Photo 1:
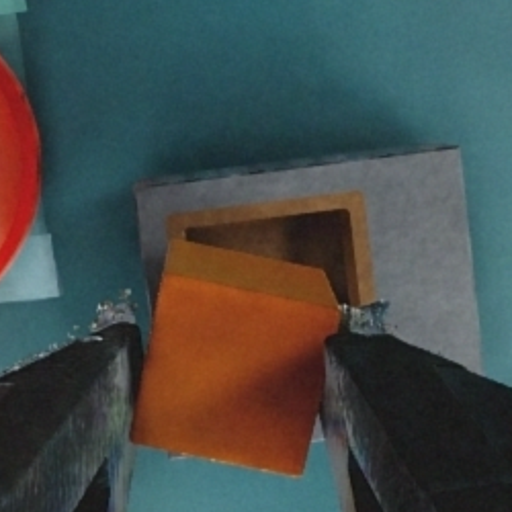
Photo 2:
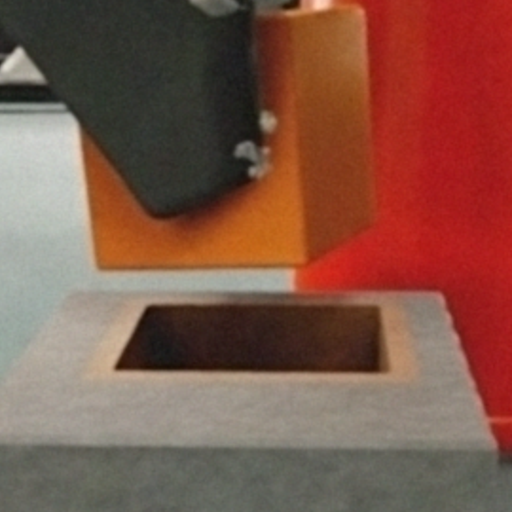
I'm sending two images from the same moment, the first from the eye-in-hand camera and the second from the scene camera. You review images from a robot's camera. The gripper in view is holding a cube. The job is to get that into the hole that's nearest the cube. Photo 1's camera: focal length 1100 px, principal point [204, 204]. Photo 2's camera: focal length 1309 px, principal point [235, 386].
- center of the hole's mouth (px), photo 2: [257, 335]
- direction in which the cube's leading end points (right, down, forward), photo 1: [0.01, -0.16, 0.99]
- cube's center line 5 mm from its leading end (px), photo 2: [238, 204]
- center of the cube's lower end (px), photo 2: [242, 248]
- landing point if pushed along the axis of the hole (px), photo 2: [243, 316]
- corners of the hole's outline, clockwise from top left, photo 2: [146, 303], [380, 305], [392, 374], [110, 371]
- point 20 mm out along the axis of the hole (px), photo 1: [285, 322]
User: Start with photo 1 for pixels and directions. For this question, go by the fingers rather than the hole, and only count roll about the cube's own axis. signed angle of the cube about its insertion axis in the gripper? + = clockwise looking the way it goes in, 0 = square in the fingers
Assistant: +15°
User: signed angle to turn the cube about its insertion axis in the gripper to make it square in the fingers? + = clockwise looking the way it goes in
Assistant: -15°
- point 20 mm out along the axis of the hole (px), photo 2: [256, 148]
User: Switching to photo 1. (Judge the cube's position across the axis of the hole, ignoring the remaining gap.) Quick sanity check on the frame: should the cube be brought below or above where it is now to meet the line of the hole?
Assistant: Above
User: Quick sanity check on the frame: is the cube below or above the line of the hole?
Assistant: Below
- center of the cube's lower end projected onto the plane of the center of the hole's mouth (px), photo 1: [229, 318]
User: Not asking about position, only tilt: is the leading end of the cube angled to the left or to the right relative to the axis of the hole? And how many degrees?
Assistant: right, 1°
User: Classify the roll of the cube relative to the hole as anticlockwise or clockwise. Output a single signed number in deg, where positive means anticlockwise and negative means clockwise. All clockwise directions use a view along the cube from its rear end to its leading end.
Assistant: -19
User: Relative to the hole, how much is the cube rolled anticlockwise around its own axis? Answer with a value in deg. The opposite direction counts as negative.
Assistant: -19
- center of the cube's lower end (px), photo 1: [231, 327]
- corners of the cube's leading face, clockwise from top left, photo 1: [170, 236], [324, 268], [290, 416], [139, 385]
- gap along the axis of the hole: 8 mm
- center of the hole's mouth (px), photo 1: [275, 300]
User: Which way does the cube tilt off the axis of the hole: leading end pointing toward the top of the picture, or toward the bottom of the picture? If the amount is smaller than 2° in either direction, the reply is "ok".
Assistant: up
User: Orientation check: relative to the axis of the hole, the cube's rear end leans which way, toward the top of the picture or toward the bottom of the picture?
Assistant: down
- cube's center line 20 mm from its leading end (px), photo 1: [233, 366]
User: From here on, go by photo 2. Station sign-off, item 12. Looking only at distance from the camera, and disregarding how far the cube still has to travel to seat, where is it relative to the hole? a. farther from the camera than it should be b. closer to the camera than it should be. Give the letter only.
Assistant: a
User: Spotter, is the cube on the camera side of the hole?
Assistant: No
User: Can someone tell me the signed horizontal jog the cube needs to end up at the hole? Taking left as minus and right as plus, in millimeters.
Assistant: +2 mm
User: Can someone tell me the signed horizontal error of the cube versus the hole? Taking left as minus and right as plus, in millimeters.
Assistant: -2 mm
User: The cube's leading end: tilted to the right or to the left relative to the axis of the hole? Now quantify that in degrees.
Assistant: right, 5°
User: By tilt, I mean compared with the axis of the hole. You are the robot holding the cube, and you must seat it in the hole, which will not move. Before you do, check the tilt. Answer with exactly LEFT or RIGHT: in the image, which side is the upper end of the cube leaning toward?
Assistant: LEFT
